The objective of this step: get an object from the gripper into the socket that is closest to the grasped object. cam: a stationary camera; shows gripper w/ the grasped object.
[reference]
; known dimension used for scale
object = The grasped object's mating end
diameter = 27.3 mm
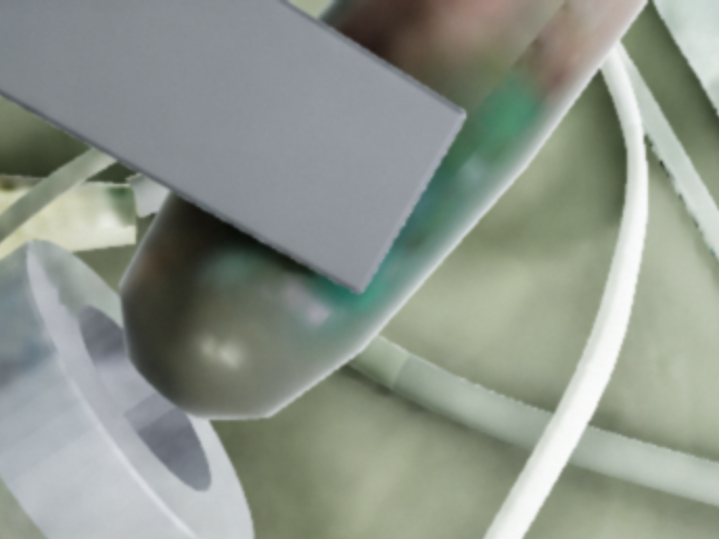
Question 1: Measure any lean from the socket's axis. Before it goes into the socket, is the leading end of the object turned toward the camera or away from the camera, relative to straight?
away
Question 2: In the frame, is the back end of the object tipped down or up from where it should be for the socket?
up
